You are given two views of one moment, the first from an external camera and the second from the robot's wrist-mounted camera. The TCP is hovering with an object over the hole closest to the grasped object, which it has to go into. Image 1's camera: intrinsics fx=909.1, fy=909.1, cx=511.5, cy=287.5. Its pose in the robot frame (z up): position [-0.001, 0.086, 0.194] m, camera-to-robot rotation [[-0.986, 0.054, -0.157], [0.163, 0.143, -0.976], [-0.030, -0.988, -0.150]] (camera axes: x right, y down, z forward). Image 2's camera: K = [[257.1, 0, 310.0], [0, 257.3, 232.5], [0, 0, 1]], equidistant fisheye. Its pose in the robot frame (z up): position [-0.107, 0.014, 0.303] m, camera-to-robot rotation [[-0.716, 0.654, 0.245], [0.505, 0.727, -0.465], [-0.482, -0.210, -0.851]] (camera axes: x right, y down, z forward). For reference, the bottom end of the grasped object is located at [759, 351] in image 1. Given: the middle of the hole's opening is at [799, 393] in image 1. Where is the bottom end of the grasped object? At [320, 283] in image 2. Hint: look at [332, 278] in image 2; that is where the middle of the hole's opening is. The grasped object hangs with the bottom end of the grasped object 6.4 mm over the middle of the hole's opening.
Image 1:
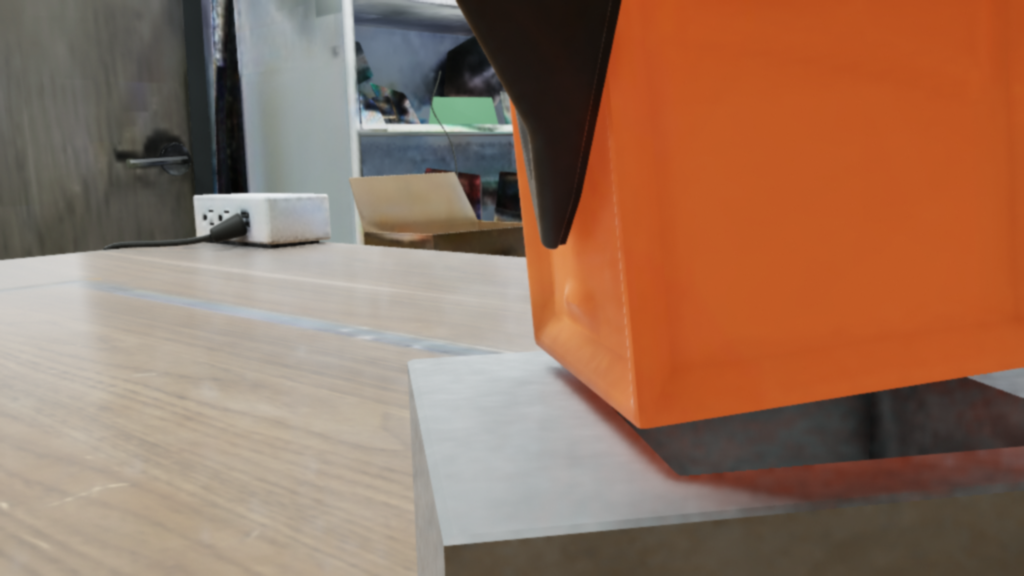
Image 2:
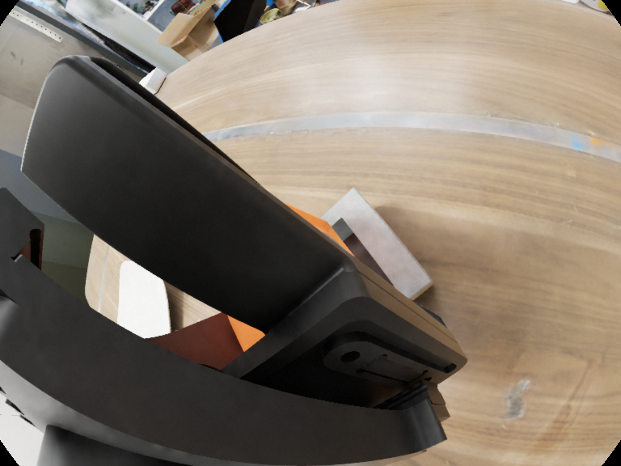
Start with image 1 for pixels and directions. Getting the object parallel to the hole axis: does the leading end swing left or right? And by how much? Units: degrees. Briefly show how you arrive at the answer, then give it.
Leading end at [759, 351]
30 mm back along its center line: [744, 137]
If it were straight, that would be at [761, 135]
The difference has a component of 17.4 px left
At about 7.59 px/mm, that's 17.4 / 7.59 = 2.3 mm
Its tail end leans asin(2.3 / 30) = 4° that way, so its leading end points right
Answer: left, 4 deg
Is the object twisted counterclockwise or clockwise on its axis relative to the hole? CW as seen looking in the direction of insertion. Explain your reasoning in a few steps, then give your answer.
Across its leading end, its midline runs from [575, 379] to [930, 325]
Matched to the hole, that would run from [573, 377] to [934, 326]
So it's rolled about 2° counterclockwise
Answer: counterclockwise
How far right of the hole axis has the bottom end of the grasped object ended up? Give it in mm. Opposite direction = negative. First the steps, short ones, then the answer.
Leading end at [759, 351], hole at [799, 393]
Gap along the axis ≈ 6.4 mm
Pushed straight in, it lands at [758, 395]
Its miss has a component of 40.4 px left
Scale that way ≈ 7.33 px/mm
Offset = 40.4 / 7.33 = 5.5 mm
Answer: -5.5
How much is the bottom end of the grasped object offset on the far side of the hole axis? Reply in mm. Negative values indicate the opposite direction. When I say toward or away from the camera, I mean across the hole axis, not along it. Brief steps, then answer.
Image 1: leading end at [759, 351], hole at [799, 393]
Image 2: leading end at [320, 283], hole at [332, 278]
Let g be the gap along the axis, d the offset away from image 1's camera, and s the offset to the right in image 1
s ≈ -5.5 mm
In image 1 it looks 5.6 mm out along the axis: 0.97 g + 0.26 d + 0.01 s = 5.6
In image 2 it looks 3.8 mm across the axis (down is positive): -0.95 d - 0.31 s = 3.8
Solving: g = 6.4 mm, d = -2.2 mm
Answer: -2.2
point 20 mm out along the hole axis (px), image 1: [801, 253]
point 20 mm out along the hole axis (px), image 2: [317, 276]
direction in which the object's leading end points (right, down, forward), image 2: [0.55, 0.18, 0.82]
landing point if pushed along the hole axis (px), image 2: [325, 283]
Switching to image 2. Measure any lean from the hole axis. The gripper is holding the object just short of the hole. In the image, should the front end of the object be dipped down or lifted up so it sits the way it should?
down
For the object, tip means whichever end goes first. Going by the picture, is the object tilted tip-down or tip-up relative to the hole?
tip-up
